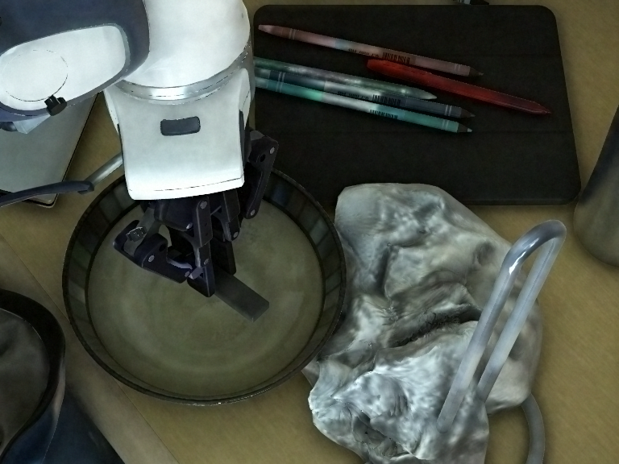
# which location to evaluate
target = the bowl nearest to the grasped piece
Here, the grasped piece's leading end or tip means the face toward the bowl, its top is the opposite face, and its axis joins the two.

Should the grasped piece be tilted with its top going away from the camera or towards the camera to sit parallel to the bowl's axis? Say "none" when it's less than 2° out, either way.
towards
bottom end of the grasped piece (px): [223, 287]
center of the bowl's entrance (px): [205, 271]
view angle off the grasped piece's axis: 33°
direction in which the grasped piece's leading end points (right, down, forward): [-0.02, 0.58, 0.81]
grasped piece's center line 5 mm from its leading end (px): [222, 283]
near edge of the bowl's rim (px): [209, 400]
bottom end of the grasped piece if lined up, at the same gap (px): [204, 266]
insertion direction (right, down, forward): [-0.04, 0.49, 0.87]
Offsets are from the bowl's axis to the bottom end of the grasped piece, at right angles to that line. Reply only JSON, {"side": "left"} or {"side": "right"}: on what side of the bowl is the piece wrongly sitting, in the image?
{"side": "right"}
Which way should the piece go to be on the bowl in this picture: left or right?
left
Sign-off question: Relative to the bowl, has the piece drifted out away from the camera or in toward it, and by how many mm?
In toward the camera, 17.0 mm
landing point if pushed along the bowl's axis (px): [223, 292]
